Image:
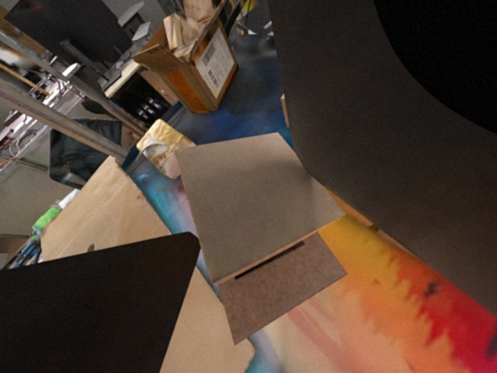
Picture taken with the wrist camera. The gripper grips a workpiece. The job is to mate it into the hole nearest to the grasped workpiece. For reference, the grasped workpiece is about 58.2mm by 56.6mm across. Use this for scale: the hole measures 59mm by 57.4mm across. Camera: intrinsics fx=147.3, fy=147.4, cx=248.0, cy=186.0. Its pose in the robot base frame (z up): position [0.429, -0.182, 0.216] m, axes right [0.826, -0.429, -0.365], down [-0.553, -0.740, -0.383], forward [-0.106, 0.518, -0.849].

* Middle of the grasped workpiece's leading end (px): [240, 226]
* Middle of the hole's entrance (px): [255, 226]
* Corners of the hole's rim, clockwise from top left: [212, 210], [270, 189], [305, 244], [235, 280]
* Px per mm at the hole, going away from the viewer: 1.2
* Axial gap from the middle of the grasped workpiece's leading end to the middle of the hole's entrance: 10 mm
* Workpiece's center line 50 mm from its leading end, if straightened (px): [239, 189]
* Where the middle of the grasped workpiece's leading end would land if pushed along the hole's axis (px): [240, 231]
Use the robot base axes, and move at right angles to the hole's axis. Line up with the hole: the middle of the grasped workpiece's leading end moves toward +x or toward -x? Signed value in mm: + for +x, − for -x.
12
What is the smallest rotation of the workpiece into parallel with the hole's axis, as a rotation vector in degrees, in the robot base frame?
[-4, -6, 2]
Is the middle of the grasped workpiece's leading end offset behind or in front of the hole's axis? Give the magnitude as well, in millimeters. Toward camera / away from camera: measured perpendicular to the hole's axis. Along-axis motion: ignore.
In front, 5 mm
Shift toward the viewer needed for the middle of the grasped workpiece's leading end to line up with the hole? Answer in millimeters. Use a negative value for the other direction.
-5
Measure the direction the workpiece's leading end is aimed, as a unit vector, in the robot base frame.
[-0.53, 0.08, -0.84]
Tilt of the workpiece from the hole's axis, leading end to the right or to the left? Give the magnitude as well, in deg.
Left, 7.7 degrees
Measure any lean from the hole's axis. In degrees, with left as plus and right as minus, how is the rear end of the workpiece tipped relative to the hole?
-7.7°
